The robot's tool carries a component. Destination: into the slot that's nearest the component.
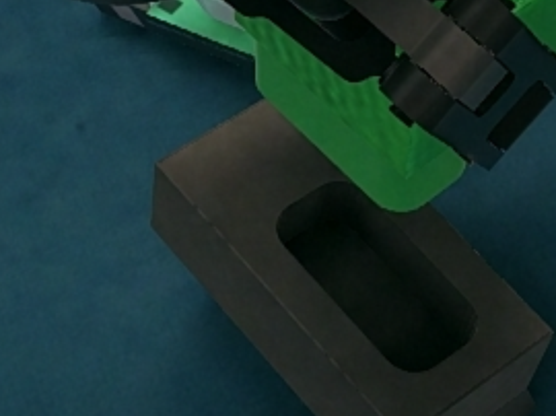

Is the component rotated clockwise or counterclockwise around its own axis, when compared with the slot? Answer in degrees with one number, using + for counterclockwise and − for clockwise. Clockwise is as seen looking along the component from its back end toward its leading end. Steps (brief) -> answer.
Across its leading end, its midline runs from (283, 48) to (439, 193)
Matched to the slot, that would run from (285, 46) to (436, 195)
So it's rolled about 2° counterclockwise
Answer: +2
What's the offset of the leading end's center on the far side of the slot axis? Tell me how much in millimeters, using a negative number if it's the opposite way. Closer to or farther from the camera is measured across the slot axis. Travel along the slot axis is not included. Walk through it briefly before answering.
Leading end at (359, 119), slot at (376, 273)
Gap along the axis ≈ 37.1 mm
Pushed straight in, it lands at (340, 199)
Its miss has a component of 62.7 px to the far side
Scale that way ≈ 3.13 px/mm
Offset = 62.7 / 3.13 = 20.0 mm
Answer: +20.0
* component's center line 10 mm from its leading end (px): (360, 95)
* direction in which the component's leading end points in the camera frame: [-0.03, 0.51, 0.86]
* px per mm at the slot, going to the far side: 3.2
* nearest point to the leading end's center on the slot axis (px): (398, 196)
